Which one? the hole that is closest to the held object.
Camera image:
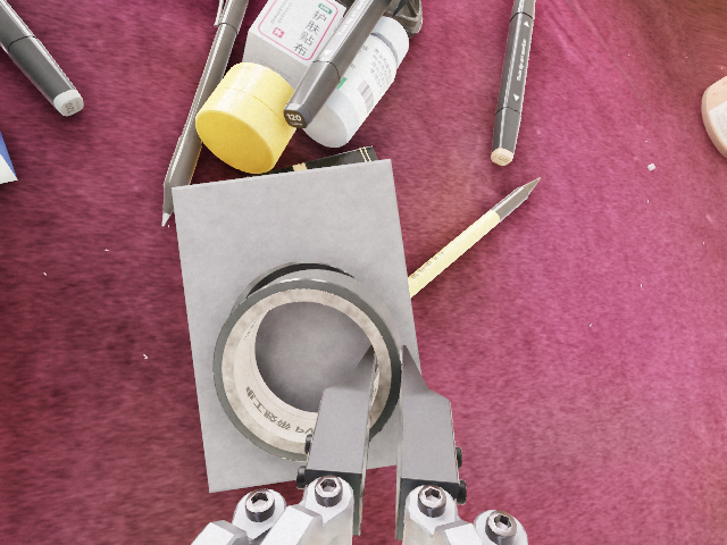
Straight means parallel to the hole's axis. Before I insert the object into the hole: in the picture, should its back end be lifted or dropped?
Lifted
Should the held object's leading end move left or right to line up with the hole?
Left
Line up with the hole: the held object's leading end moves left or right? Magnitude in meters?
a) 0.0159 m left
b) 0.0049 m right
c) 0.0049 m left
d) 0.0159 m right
c
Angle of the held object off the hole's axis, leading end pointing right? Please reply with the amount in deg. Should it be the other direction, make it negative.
5
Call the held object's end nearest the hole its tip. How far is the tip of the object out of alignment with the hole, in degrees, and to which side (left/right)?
5 degrees, right
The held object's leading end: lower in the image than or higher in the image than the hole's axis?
Lower
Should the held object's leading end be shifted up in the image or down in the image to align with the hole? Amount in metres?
Up, 0.0029 m
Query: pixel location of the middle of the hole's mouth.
(305, 341)
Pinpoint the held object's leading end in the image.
(317, 352)
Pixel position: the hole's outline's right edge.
(386, 341)
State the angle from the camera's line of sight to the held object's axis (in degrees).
19 degrees
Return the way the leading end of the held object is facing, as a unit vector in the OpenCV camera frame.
[0.07, -0.13, 0.99]
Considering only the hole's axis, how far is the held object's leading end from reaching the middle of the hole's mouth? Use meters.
Hard to tell from nearly end-on: probably 0.0050 to 0.0240 m. A look from the side would help.
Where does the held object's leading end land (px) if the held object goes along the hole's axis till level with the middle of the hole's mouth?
(319, 349)
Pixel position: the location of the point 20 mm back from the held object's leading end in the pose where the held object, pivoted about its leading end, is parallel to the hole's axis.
(312, 360)
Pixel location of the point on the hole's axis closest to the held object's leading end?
(303, 343)
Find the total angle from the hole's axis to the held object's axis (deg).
11 degrees
